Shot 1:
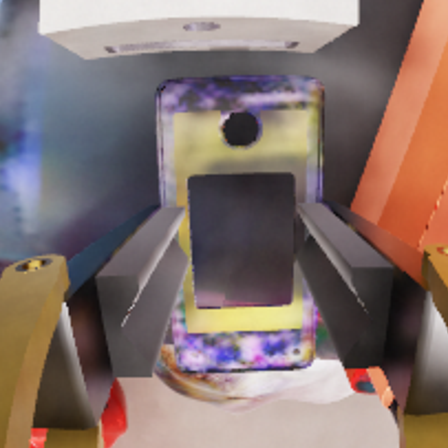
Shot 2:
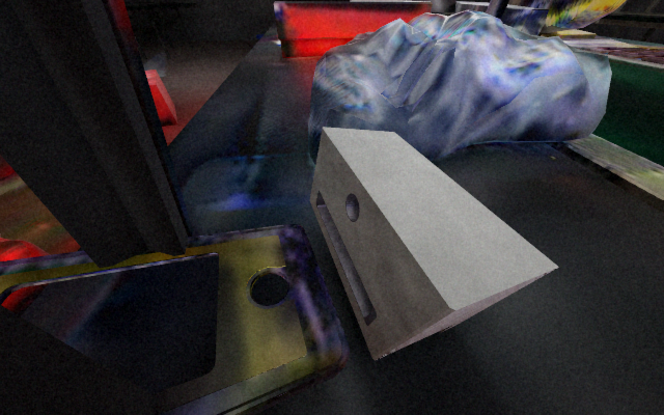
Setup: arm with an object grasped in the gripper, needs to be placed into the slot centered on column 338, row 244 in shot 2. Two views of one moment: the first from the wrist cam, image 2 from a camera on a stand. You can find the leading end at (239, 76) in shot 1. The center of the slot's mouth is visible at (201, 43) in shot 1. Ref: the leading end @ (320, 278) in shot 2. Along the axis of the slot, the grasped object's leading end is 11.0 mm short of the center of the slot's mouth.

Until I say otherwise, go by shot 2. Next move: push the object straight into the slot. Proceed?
No. Turn the object 4.7° clockwise, as seen from its back end. Shift the object 10.7 mm toward the top of the picture and 5.0 mm further from the camera. Then push it straight in.
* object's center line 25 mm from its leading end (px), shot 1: (240, 154)
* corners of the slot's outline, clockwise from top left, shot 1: (110, 46), (293, 42), (287, 47), (115, 52)
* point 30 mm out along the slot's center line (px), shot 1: (201, 136)
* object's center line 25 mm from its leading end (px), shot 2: (242, 298)
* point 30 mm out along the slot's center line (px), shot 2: (259, 258)
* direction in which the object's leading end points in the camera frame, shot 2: [0.91, -0.10, 0.39]
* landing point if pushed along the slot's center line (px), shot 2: (349, 271)
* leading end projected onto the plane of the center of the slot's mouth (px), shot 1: (240, 43)
